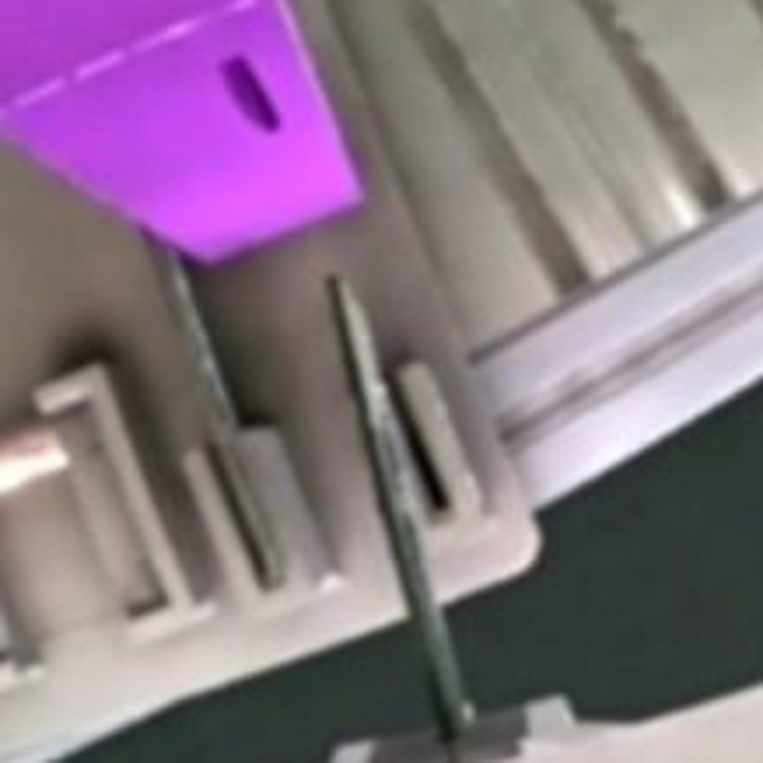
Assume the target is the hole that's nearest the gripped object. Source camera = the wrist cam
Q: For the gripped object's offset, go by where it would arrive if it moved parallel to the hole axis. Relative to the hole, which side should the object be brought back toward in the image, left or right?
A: Left

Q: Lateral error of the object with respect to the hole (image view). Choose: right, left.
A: Right

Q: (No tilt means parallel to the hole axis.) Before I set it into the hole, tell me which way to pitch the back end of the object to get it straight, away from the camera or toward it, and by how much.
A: Away from the camera by 2°

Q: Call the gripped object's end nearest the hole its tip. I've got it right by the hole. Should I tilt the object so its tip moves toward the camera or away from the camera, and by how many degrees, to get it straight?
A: Tip toward the camera, 2°

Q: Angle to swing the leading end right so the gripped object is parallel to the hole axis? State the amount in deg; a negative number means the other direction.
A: -8

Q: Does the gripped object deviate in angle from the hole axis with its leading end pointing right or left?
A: right
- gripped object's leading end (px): x=346, y=294
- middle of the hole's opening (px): x=252, y=100
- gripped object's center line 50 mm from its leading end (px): x=434, y=645
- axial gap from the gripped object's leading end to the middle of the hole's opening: 31 mm
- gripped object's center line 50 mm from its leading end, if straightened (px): x=482, y=626
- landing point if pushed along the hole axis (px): x=273, y=100
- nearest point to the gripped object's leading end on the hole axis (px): x=325, y=298
